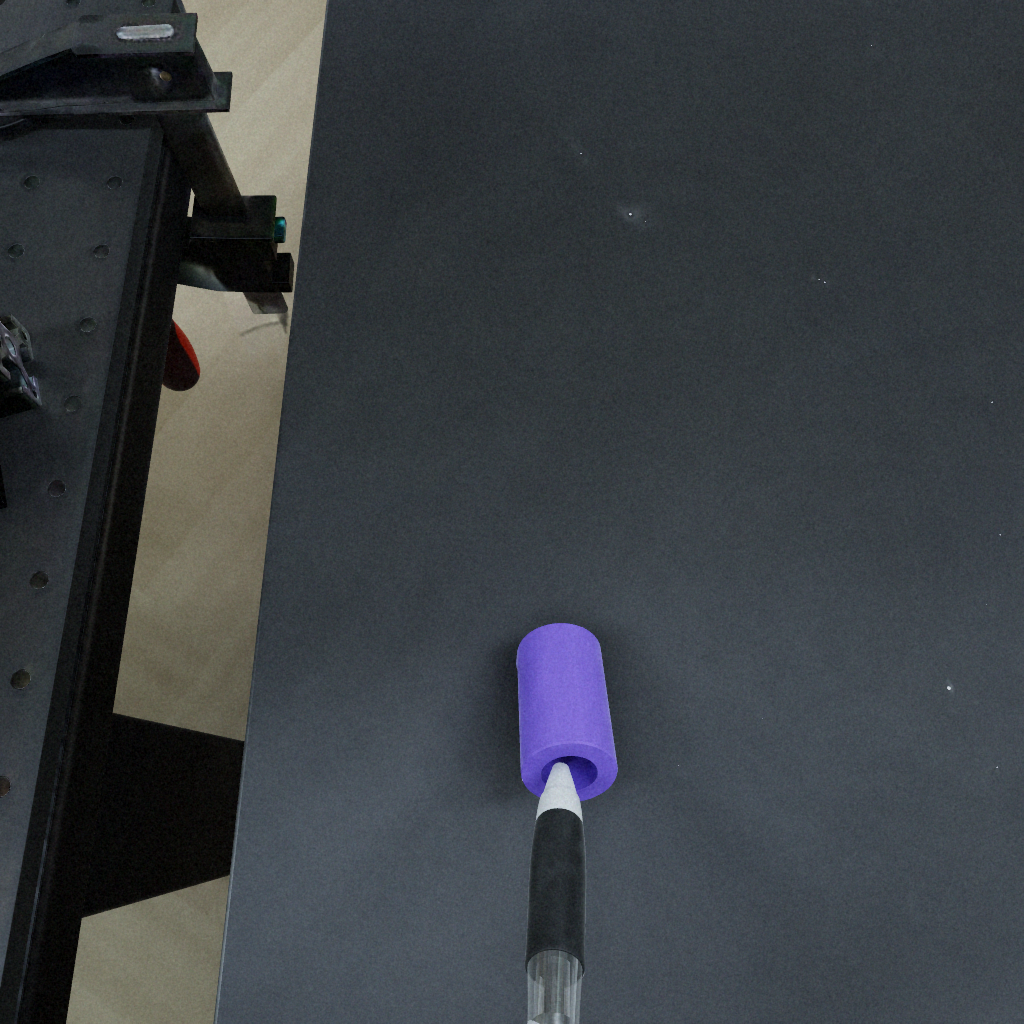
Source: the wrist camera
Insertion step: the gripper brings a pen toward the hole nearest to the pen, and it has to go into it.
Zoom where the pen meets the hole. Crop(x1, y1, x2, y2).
crop(410, 670, 650, 910)
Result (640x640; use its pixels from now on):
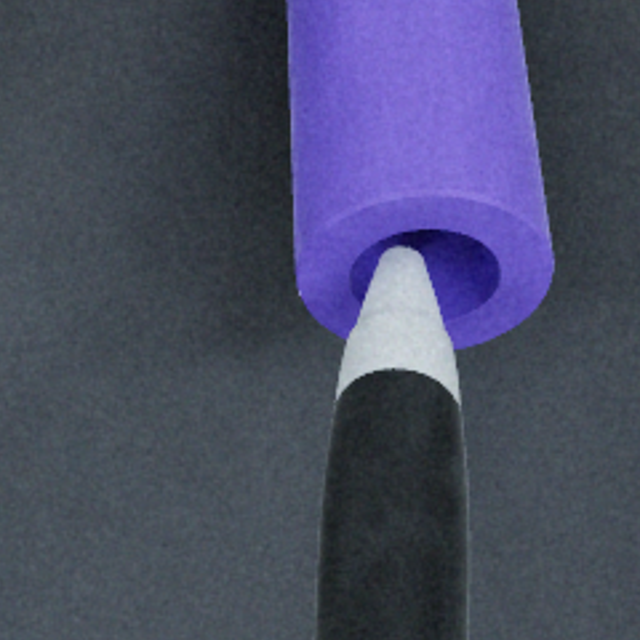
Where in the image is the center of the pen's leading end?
(402, 261)
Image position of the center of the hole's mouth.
(425, 277)
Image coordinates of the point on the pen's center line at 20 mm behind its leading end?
(397, 429)
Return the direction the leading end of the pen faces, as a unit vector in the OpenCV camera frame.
[0.07, -0.41, 0.91]
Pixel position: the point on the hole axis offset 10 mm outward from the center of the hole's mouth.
(433, 373)
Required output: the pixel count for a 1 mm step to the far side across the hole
6.8
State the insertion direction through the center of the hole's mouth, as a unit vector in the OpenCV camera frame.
[-0.02, -0.59, 0.81]
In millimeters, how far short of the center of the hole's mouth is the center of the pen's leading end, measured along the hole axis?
1.3 mm
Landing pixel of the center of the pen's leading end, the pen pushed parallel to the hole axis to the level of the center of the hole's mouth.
(401, 249)
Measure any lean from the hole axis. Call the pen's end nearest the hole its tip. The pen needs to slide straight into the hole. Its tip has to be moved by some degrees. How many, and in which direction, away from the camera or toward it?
12 degrees, toward the camera.
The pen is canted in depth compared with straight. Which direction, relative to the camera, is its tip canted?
Away from the camera
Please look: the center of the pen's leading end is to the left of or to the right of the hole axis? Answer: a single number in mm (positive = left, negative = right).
2.0
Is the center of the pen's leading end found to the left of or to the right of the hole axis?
Left
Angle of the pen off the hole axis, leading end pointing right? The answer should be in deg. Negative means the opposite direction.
4
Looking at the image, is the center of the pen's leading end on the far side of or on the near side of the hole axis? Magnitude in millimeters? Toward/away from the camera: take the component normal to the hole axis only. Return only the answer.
4.4 mm to the near side
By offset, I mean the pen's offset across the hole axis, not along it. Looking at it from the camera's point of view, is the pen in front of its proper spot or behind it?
front
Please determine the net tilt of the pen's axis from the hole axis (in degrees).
13
